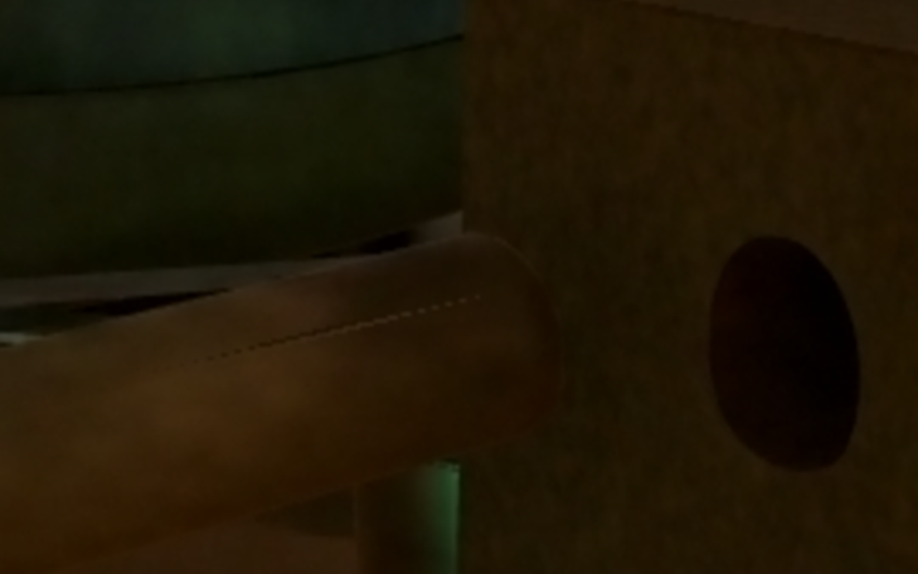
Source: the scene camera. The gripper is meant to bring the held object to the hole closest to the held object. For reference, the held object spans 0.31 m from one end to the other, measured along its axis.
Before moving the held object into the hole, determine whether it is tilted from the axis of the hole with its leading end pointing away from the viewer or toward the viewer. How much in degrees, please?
2° toward

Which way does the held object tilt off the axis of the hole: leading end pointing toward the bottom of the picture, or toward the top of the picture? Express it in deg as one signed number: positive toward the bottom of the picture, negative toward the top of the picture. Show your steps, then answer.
Leading end at (532, 329)
20 mm back along its center line: (163, 425)
If it were straight, that would be at (160, 370)
The difference has a component of 55.5 px toward the bottom of the picture
At about 21.56 px/mm, that's 55.5 / 21.56 = 2.6 mm
Its tail end leans asin(2.6 / 20) = 7° that way, so its leading end points toward the top of the picture
=> -7

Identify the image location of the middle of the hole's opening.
(781, 359)

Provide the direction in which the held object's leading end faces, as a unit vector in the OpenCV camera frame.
[0.84, -0.20, 0.50]

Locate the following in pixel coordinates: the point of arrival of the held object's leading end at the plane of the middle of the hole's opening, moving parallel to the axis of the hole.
(778, 302)
